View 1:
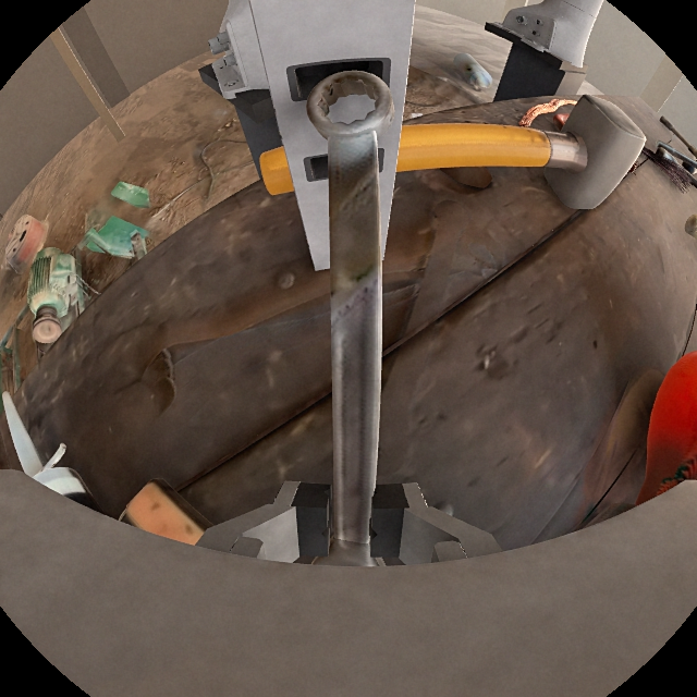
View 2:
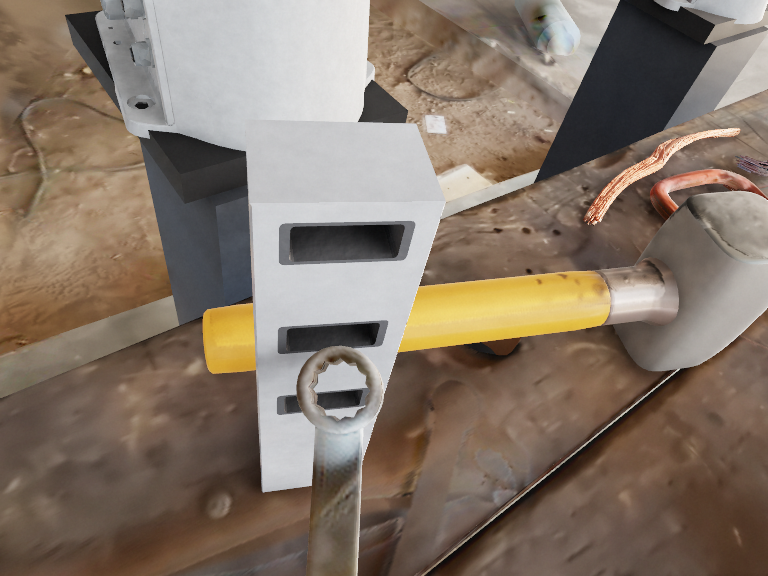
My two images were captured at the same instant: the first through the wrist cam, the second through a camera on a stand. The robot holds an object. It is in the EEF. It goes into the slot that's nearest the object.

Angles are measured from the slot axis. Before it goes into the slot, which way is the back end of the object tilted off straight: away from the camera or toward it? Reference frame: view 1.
The back end is tilted 23° away from the camera.
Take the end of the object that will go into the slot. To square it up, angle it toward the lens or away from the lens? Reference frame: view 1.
Away from the lens
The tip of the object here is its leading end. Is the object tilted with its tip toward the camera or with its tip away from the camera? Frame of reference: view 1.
It's tilted 23° with its tip toward the camera.
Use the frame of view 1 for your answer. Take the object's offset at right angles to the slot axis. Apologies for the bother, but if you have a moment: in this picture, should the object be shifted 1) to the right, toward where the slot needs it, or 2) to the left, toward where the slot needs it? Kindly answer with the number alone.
2
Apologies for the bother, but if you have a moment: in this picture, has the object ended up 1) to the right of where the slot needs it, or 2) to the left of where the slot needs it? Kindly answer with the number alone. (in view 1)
1
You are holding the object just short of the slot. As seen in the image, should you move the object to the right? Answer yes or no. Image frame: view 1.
No
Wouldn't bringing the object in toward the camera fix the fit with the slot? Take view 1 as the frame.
No
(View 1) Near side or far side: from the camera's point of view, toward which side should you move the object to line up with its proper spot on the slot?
Far side
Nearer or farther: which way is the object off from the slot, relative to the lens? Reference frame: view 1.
Nearer
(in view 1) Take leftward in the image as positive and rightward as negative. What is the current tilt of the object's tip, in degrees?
-17°
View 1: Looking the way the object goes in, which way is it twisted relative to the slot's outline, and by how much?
Counterclockwise, 15°
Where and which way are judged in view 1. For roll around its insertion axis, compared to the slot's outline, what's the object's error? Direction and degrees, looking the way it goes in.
Counterclockwise 15°
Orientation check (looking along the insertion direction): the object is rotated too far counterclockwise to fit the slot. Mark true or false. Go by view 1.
True
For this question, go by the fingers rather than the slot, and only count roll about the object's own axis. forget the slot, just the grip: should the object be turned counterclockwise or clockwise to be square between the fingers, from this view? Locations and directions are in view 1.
clockwise
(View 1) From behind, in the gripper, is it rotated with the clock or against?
against
